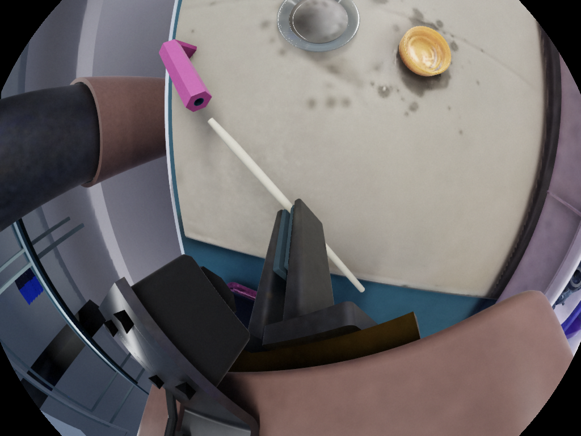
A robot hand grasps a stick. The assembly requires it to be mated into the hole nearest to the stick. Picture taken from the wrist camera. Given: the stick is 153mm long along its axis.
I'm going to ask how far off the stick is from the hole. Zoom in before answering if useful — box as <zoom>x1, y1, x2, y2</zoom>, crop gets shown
<zoom>160, 60, 270, 170</zoom>
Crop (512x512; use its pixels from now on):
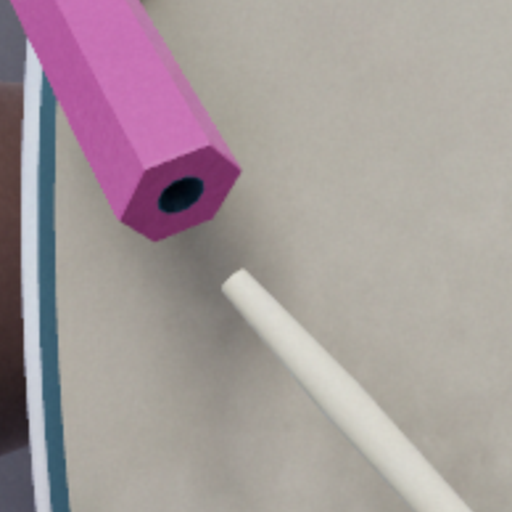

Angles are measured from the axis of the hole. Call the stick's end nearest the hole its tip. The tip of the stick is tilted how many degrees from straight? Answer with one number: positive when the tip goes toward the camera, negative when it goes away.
+23°

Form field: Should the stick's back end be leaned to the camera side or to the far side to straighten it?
The back end should be leaned 23° to the camera side.

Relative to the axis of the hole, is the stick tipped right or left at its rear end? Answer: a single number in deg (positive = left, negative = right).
-12

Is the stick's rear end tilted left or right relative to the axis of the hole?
right

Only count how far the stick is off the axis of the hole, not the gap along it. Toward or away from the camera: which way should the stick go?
Away from the camera
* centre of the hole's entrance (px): (181, 195)
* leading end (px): (230, 276)
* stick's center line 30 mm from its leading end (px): (413, 479)
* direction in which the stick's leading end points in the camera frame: [-0.62, -0.68, -0.40]
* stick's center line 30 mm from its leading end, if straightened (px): (360, 501)
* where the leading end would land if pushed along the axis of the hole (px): (170, 170)
